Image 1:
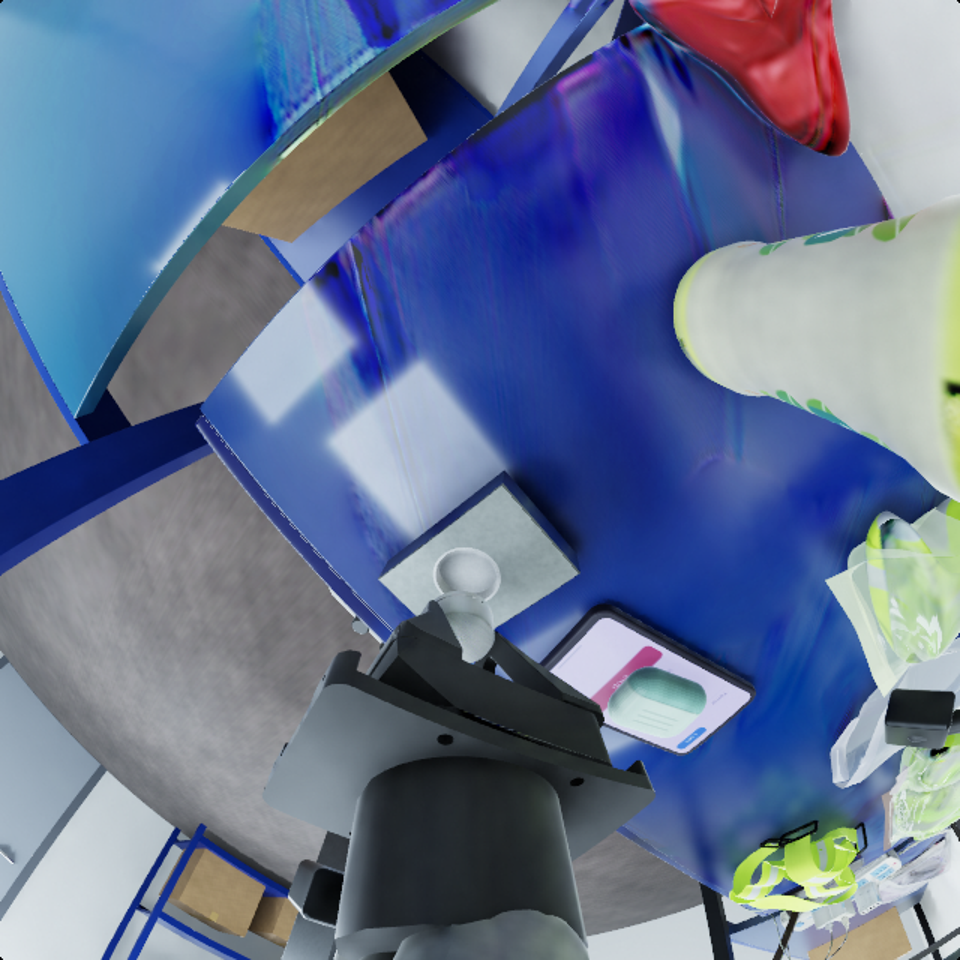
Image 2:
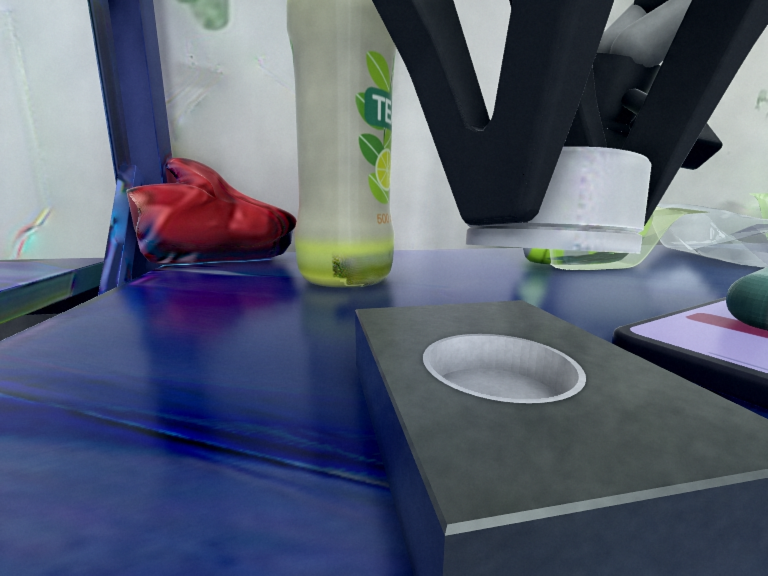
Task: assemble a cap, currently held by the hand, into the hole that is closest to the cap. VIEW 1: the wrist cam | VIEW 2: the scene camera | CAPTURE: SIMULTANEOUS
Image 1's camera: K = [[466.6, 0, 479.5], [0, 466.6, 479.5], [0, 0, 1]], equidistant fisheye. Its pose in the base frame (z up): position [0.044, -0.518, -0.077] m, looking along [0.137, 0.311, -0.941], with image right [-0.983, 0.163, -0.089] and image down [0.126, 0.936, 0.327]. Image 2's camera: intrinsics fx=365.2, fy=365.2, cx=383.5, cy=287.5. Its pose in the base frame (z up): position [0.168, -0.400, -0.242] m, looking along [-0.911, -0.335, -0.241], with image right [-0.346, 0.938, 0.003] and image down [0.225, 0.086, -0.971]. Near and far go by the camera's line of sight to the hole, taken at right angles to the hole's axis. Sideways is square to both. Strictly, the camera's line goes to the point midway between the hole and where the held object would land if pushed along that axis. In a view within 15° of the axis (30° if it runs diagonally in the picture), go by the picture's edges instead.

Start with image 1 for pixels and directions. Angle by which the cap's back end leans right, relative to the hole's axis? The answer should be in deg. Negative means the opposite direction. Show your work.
Leading end at x=459, y=618
10 mm back along its center line: x=459, y=631
If it were straight, that would be at x=456, y=631
The difference has a component of 2.6 px right
At about 2.26 px/mm, that's 2.6 / 2.26 = 1.2 mm
Its back end leans asin(1.2 / 10) = 7° that way, so its leading end points left
So: 7
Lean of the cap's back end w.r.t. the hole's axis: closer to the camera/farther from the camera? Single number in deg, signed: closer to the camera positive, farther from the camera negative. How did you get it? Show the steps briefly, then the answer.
If it were straight, the cap would be seen about 37° from end-on
It's seen about 35° from end-on
Its back end leans 37 - 35 = 2° closer to the camera, so its leading end points farther from the camera
So: 2
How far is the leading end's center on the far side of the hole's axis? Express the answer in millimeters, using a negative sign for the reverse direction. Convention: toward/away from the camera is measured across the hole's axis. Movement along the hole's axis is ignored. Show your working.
Image 1: leading end at x=459, y=618, hole at x=466, y=577
Image 2: leading end at x=545, y=248, hole at x=499, y=361
Let g be the gap along the axis, d the offset away from image 1's camera, and s the offset to the right in image 1
s ≈ 1.0 mm
In image 1 it looks 19.5 mm out along the axis: 0.53 g + 0.85 d = 19.5
In image 2 it looks 23.0 mm out along the axis: 0.91 g - 0.15 d + 0.38 s = 23.0
Solving: g = 26.0 mm, d = 6.7 mm
So: 6.7
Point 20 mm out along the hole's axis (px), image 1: x=461, y=599
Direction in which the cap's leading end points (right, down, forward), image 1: [-0.03, -0.32, 0.95]
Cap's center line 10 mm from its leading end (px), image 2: x=550, y=196
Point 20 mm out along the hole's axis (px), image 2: x=507, y=274
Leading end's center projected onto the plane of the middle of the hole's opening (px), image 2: x=532, y=369
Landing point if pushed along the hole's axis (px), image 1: x=466, y=589
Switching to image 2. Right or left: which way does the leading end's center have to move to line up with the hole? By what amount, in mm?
Left, 6.8 mm
